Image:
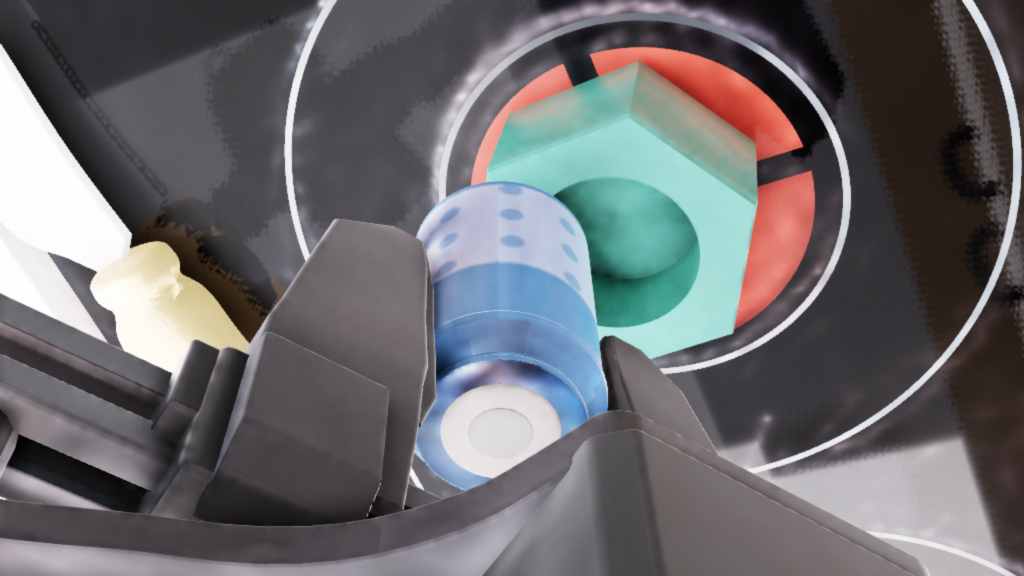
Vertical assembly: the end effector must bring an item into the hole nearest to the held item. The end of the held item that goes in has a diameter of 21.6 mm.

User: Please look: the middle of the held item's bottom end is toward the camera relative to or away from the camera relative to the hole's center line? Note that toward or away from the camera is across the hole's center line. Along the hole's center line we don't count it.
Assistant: toward

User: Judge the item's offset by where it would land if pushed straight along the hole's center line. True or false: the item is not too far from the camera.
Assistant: True
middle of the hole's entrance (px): x=612, y=255
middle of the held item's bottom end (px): x=500, y=255
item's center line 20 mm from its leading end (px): x=500, y=348
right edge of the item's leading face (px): x=585, y=268
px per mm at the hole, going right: 7.4
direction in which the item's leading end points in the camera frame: [-0.01, -0.54, 0.84]
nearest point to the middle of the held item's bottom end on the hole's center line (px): x=602, y=310
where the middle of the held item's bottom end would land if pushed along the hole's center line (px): x=518, y=203
